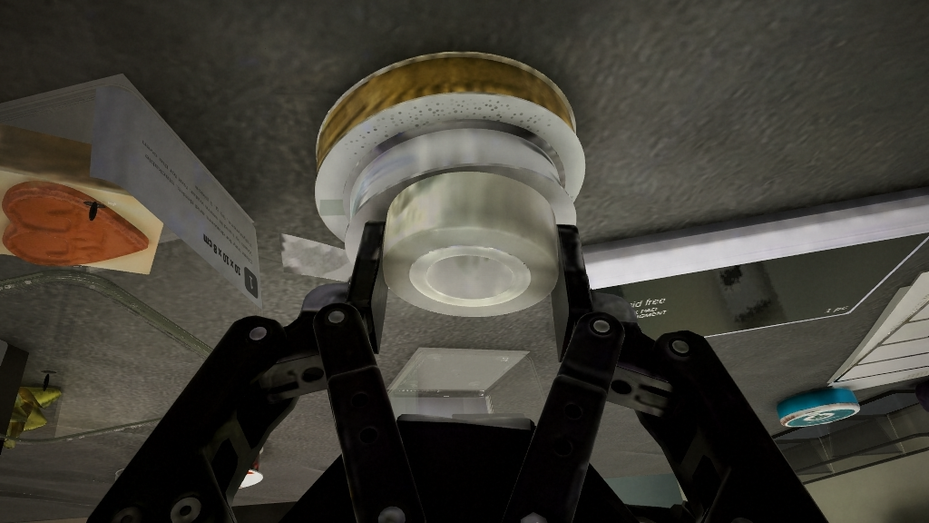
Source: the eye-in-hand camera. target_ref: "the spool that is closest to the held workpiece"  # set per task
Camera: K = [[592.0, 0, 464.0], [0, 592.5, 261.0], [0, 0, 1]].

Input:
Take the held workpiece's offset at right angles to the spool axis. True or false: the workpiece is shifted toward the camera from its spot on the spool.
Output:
True
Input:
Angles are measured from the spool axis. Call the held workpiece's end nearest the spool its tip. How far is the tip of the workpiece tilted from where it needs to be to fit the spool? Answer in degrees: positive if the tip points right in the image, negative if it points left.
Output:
+9°
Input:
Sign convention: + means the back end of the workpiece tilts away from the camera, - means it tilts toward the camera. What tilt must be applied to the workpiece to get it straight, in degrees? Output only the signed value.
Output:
+2
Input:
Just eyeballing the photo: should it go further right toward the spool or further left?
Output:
It should go further left.
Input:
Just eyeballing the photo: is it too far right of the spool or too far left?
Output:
It's too far right.
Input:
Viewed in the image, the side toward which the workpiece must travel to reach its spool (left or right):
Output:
Left
